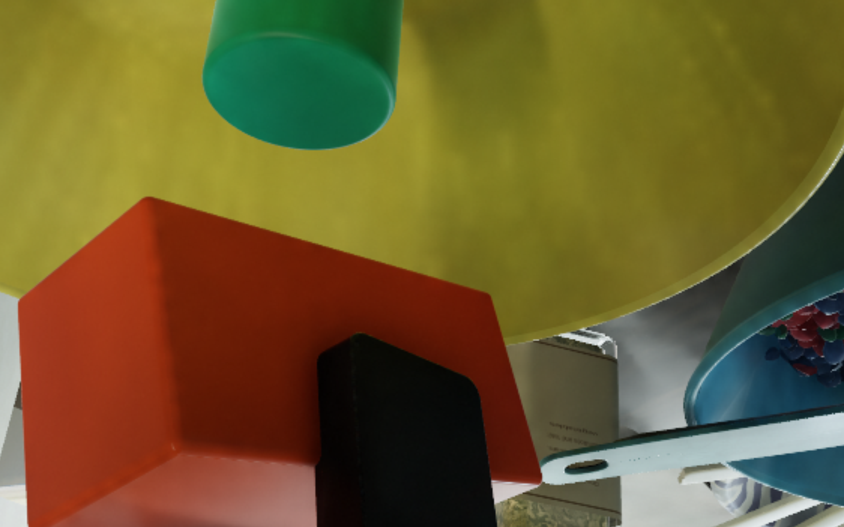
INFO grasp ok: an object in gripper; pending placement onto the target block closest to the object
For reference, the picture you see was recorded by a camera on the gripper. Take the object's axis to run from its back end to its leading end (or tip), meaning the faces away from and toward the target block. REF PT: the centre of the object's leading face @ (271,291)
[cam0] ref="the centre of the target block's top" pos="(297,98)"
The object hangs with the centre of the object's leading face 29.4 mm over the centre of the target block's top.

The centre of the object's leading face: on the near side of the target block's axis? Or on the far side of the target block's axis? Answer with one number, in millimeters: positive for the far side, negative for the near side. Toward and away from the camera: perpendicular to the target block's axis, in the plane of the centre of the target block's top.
3.6
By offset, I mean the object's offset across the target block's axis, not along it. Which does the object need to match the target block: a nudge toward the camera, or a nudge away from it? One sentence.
It needs a nudge toward the camera.
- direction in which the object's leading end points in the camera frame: [-0.17, -0.86, 0.48]
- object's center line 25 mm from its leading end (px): (300,473)
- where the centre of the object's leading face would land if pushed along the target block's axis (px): (298,112)
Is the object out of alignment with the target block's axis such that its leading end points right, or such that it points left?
left
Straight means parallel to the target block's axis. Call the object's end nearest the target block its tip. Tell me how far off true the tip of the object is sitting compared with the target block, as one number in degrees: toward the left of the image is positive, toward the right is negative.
16°
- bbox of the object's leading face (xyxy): [13, 186, 491, 361]
